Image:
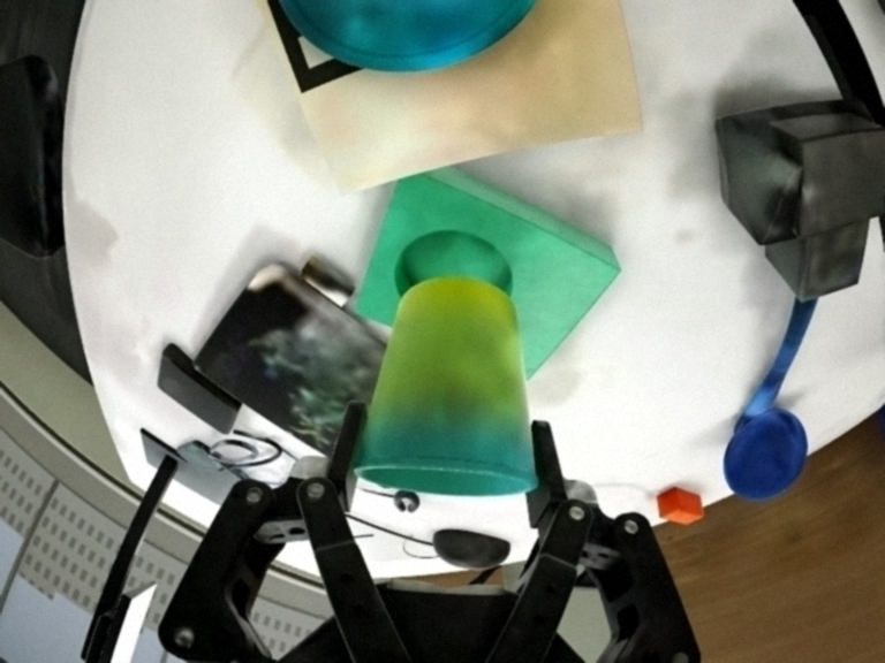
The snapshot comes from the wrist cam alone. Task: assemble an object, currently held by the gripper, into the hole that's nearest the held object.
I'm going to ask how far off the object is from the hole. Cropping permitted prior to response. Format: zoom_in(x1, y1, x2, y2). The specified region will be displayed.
zoom_in(170, 170, 640, 640)
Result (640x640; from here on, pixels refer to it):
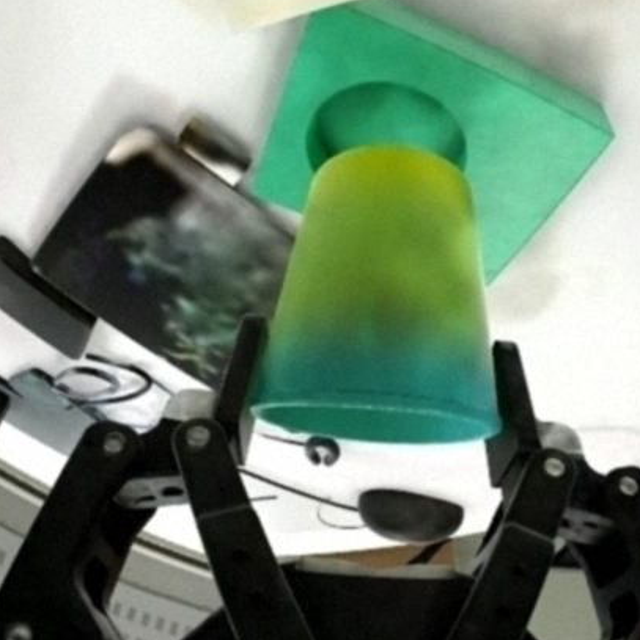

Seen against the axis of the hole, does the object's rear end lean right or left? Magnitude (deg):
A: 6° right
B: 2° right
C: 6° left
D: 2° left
A

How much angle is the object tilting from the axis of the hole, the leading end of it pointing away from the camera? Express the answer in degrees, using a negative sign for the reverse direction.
-16

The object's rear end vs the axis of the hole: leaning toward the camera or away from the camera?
away
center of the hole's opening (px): (385, 154)
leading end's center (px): (392, 191)
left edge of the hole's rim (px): (305, 138)
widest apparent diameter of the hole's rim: 162 px
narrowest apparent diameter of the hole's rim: 132 px
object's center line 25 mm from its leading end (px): (387, 260)
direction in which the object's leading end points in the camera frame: [0.08, -0.85, 0.51]
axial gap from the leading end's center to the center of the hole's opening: 20 mm
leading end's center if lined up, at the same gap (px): (377, 189)
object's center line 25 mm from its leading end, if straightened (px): (382, 246)
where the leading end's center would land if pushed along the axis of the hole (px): (398, 155)
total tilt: 17°
